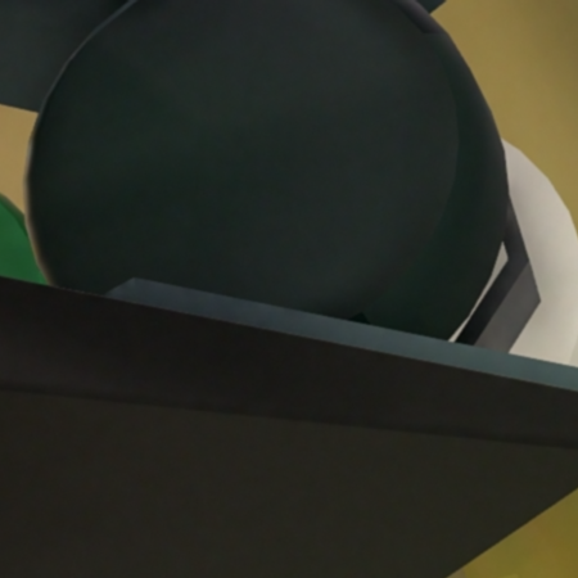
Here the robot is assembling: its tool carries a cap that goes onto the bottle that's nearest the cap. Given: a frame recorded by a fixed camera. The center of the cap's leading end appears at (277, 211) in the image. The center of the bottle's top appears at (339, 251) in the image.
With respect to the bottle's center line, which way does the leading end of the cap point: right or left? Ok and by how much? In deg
Right, 5 degrees

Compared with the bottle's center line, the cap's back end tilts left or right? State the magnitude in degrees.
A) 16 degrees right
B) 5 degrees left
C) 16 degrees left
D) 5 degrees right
B

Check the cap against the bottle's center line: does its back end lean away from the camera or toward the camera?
Toward

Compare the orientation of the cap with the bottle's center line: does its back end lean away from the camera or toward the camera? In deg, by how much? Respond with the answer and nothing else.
Toward, 5 degrees

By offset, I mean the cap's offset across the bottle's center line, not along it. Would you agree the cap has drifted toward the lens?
Yes

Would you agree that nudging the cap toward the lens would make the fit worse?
Yes
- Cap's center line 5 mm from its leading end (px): (260, 179)
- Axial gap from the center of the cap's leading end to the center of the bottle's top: 12 mm
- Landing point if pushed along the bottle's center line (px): (308, 298)
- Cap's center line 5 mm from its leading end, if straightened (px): (264, 172)
